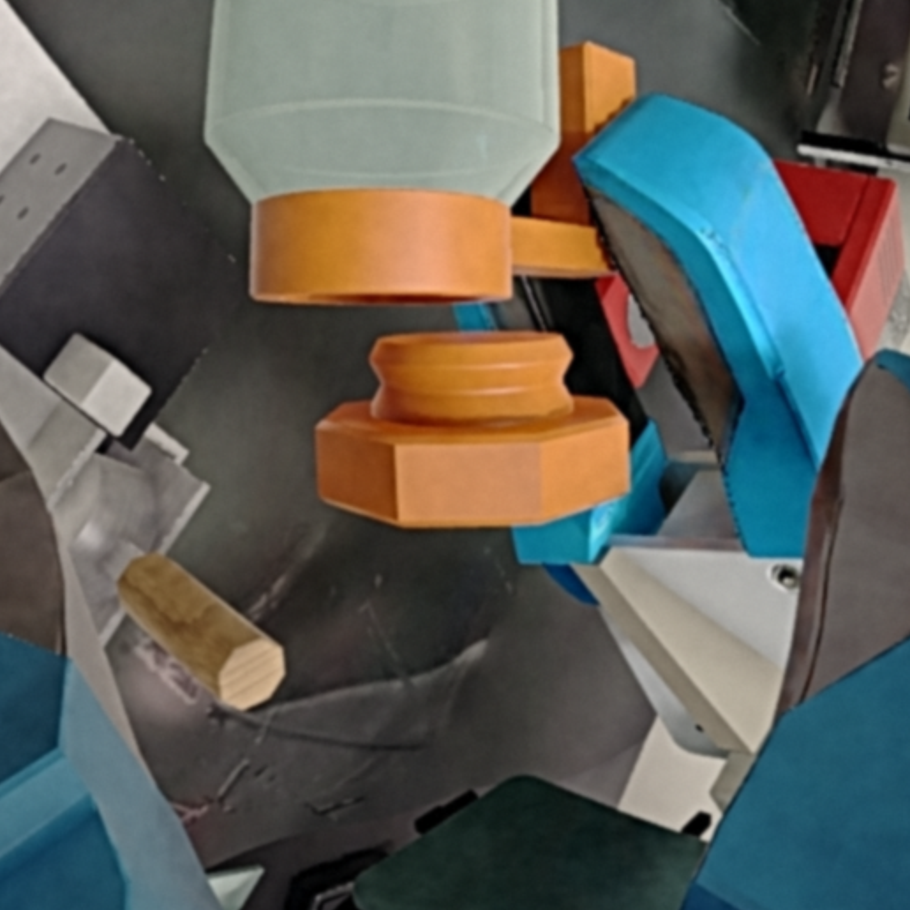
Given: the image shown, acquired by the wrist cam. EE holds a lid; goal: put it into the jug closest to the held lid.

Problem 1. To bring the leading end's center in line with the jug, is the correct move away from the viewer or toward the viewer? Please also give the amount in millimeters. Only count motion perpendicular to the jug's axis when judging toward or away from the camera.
Can't tell exactly from this view: probably between 5.0 mm toward and 12.0 mm away. I'd look again from closer, or from another side.
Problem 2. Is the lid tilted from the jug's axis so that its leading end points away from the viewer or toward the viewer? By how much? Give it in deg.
toward, 4.0°
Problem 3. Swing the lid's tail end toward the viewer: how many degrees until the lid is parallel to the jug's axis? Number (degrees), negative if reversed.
+4.0
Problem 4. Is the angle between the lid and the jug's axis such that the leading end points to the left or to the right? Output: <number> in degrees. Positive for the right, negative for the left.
-0.7
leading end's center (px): [470, 337]
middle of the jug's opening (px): [381, 299]
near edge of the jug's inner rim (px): [375, 294]
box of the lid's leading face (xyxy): [373, 331, 566, 345]
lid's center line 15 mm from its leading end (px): [473, 437]
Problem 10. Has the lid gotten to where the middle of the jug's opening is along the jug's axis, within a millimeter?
no
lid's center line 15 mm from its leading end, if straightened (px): [472, 438]
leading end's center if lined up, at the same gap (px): [381, 338]
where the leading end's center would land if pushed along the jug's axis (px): [469, 297]
